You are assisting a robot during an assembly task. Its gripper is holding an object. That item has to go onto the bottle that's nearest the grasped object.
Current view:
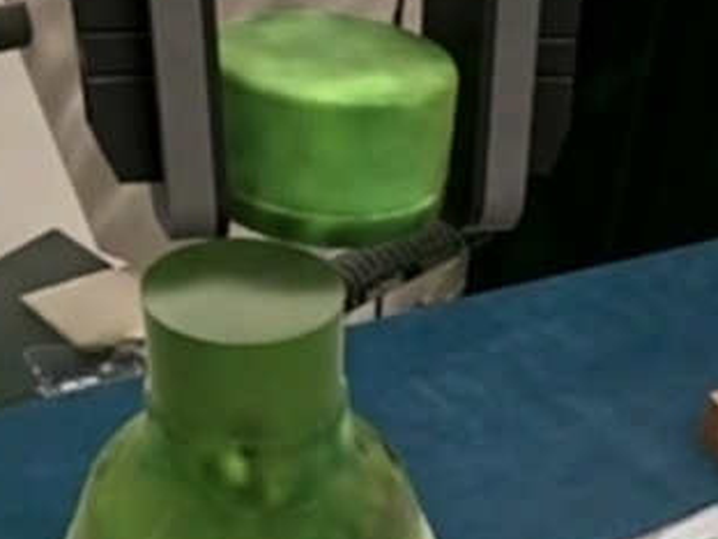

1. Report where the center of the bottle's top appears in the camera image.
[243, 286]

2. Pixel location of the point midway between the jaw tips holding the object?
[330, 163]

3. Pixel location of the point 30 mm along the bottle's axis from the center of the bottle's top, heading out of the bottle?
[234, 25]

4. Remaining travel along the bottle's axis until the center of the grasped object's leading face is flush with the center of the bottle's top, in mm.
7.5 mm

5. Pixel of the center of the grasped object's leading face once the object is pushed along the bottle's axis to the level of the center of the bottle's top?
[323, 248]

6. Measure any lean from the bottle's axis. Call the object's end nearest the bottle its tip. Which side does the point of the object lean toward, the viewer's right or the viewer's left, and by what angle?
The viewer's left, 2°

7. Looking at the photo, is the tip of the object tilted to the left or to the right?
To the left.

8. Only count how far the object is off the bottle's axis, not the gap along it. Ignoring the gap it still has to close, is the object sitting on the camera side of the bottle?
No

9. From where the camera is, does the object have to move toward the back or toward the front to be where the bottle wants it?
front

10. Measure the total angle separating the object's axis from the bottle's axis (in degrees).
2°
